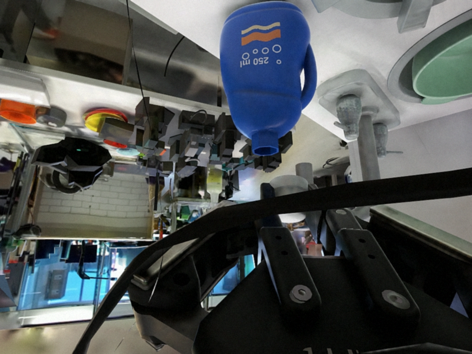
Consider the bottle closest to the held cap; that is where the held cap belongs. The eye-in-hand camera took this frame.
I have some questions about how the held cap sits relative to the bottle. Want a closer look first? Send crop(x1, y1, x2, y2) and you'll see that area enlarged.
crop(220, 120, 370, 270)
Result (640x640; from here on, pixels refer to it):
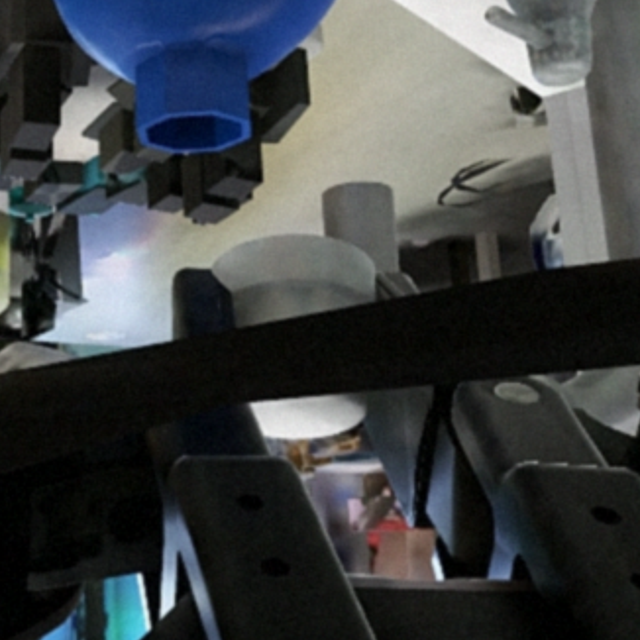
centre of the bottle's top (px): [194, 133]
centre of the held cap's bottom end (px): [291, 273]
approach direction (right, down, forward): [0.00, -0.97, 0.26]
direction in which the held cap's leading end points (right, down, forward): [0.05, -0.86, 0.50]
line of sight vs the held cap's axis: 61.6 degrees
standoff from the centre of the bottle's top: 26.3 mm
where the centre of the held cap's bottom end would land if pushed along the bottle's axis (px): [281, 113]
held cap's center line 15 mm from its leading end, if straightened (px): [296, 370]

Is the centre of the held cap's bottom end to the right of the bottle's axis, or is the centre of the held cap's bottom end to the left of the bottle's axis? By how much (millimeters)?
right, 14.3 mm

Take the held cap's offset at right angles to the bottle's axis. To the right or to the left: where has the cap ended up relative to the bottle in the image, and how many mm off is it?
To the right, 14.3 mm

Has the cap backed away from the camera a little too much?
No

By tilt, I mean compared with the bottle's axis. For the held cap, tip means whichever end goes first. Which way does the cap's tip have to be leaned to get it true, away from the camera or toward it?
Toward
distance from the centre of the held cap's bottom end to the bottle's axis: 15.7 mm
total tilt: 15.1 degrees
